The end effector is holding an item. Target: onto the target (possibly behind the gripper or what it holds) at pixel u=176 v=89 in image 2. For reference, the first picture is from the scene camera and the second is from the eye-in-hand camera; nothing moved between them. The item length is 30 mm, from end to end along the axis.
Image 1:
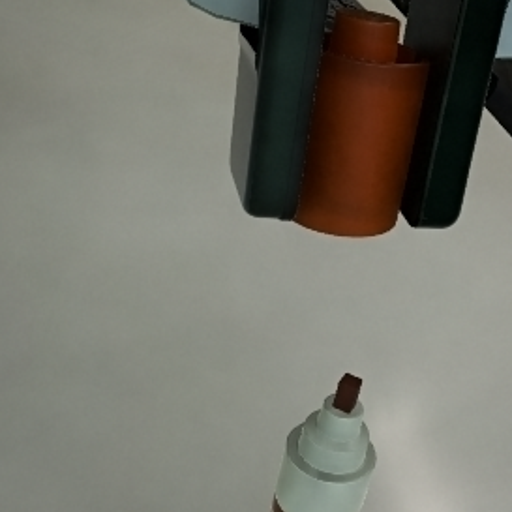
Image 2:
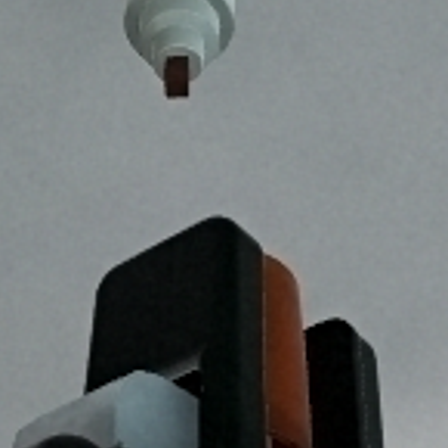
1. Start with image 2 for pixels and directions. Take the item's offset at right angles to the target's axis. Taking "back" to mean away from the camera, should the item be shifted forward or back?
forward
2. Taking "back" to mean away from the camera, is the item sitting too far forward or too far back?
too far back
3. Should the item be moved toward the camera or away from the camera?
toward the camera
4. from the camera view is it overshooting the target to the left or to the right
to the right
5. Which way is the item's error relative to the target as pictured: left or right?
Right
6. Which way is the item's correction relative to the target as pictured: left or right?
Left
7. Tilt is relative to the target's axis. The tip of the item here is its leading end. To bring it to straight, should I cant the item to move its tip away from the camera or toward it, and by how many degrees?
Tip away from the camera, 6°
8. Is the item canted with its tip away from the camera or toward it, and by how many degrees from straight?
Tip toward the camera, 6°
